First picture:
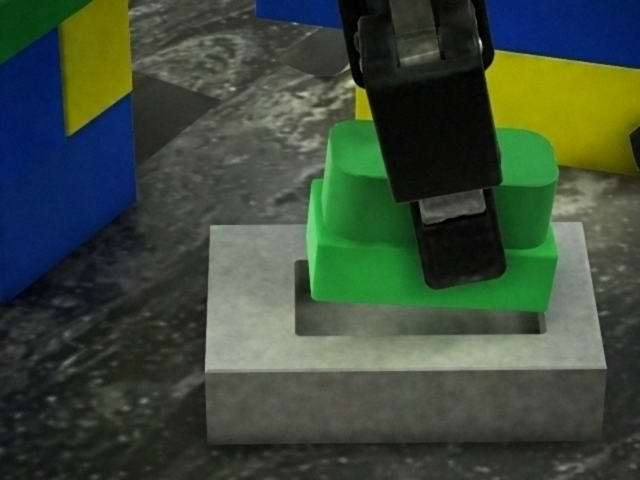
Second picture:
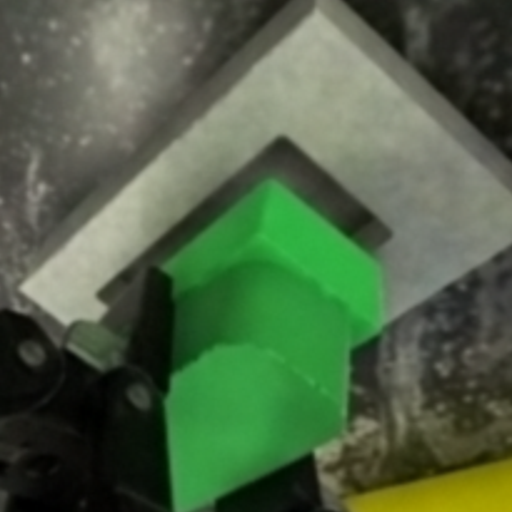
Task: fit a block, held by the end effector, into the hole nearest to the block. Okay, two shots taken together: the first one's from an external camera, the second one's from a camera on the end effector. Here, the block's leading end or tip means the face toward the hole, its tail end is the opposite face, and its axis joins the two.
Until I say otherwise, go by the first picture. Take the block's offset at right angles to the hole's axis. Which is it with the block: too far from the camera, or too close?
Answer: Too far from the camera, 1 mm.

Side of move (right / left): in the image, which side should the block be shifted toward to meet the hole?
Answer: Left

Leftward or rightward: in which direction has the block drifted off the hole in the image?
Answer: Rightward

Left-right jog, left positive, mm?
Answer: 2 mm

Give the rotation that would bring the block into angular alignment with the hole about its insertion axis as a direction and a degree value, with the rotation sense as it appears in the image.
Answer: clockwise 2 deg

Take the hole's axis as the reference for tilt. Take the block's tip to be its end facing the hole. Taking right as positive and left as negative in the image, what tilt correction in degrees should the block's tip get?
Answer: 6°

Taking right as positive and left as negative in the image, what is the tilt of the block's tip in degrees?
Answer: -6°

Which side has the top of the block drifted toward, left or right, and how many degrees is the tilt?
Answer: Right, 6°
